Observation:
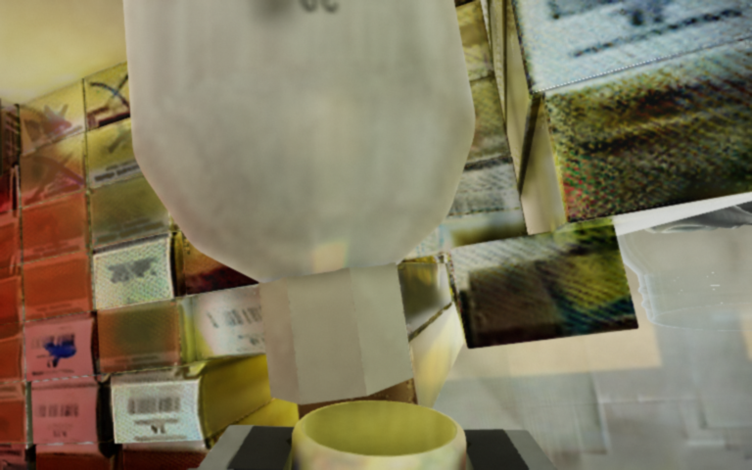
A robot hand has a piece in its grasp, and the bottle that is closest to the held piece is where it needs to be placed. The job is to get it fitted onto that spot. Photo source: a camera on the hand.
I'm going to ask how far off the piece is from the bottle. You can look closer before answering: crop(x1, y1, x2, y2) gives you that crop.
crop(220, 170, 520, 470)
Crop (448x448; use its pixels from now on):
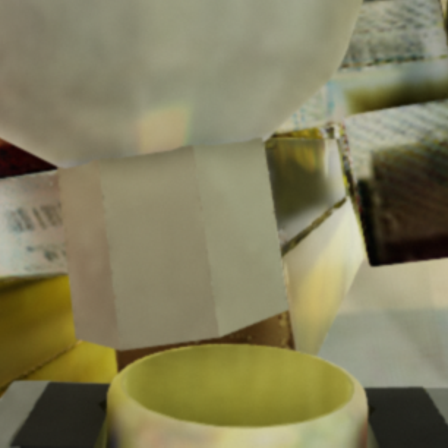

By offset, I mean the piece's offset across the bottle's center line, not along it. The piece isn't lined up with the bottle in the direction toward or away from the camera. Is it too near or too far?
Too far

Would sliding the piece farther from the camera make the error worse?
Yes

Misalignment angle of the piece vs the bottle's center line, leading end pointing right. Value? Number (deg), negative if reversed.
10

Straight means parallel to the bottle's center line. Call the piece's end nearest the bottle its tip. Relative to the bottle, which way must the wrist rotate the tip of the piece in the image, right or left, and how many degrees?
Left, 10 degrees
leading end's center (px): (237, 378)
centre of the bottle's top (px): (187, 313)
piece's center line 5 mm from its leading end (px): (236, 418)
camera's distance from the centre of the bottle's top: 8.1 cm
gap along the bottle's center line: 0.0098 m
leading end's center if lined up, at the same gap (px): (198, 391)
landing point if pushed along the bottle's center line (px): (226, 302)
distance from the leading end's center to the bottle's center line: 0.0057 m
